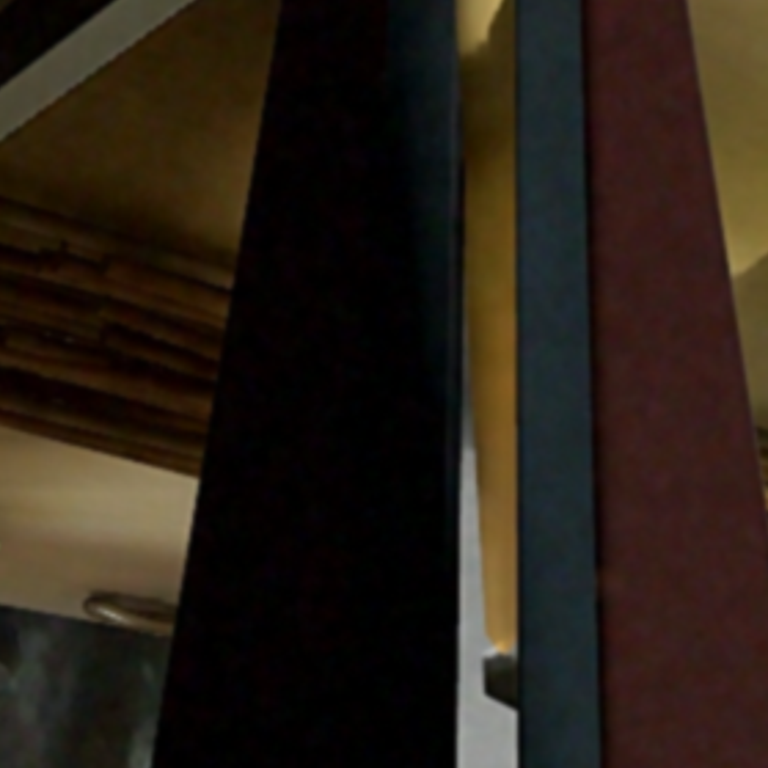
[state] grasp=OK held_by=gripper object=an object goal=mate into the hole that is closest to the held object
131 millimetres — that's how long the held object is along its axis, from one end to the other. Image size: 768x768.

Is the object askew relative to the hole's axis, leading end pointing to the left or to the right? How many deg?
Right, 1.3 deg
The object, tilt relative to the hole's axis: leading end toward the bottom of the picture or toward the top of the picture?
Down
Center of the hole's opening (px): (521, 672)
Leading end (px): (503, 647)
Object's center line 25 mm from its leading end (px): (502, 572)
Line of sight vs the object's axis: 15.7 deg
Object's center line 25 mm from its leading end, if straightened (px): (508, 589)
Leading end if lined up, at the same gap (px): (524, 644)
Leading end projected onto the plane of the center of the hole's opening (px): (501, 675)
